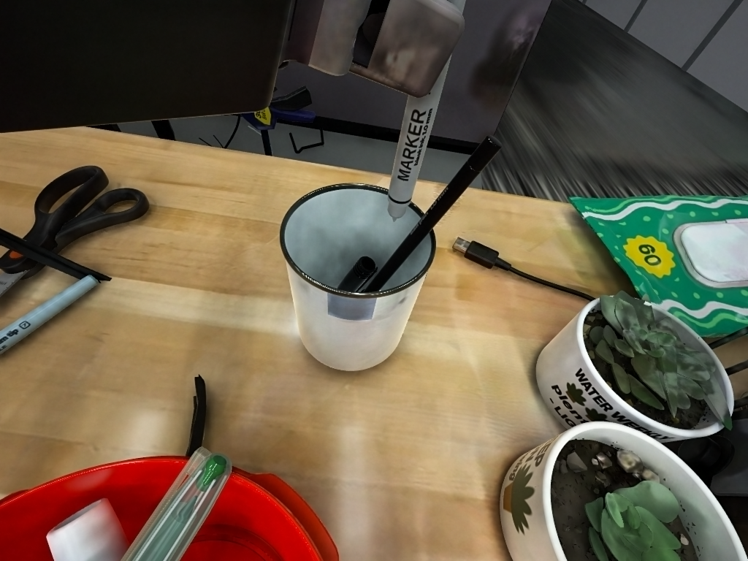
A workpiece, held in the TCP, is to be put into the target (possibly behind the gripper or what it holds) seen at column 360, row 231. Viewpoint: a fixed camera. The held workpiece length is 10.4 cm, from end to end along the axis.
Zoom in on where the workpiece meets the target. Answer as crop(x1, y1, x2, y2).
crop(170, 70, 480, 380)
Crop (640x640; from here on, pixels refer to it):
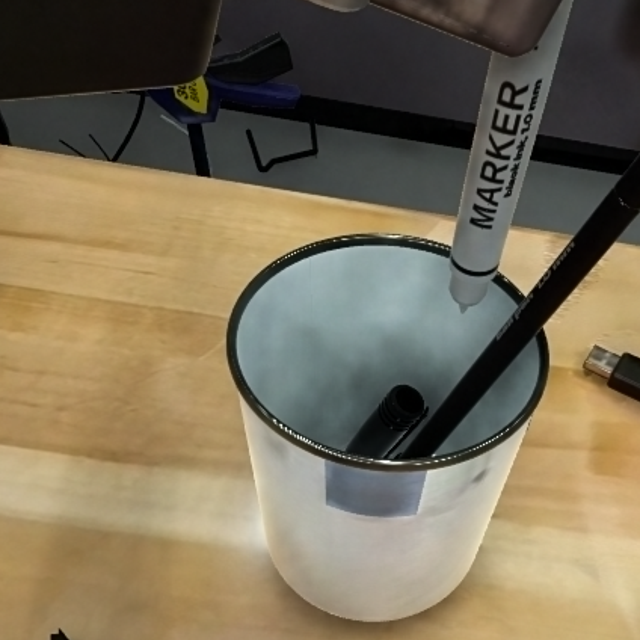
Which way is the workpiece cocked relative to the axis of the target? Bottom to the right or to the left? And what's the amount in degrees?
Left, 1.0 degrees
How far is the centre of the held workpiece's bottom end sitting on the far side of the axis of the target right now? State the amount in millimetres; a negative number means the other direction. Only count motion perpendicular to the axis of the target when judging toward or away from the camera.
7.3
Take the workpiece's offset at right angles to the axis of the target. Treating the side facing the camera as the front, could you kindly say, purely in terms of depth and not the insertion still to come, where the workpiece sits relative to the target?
Behind it
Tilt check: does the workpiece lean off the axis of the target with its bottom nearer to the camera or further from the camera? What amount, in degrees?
Further, 5.4 degrees
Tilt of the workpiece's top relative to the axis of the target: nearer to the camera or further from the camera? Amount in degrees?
Nearer, 5.4 degrees
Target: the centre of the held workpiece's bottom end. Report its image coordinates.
[462, 312]
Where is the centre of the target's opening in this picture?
[392, 332]
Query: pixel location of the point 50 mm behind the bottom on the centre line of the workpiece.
[509, 116]
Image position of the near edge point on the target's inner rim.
[368, 456]
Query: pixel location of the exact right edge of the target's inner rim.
[542, 356]
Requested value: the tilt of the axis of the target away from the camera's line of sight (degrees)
45.2 degrees
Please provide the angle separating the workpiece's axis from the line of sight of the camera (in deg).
42.5 degrees
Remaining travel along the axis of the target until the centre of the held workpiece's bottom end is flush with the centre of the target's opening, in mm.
2.9 mm
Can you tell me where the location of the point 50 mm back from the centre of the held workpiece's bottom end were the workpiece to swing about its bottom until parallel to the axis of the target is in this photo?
[505, 100]
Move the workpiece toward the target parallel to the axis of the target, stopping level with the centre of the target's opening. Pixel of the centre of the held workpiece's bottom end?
[460, 321]
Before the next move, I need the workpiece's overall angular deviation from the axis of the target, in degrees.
5.5 degrees
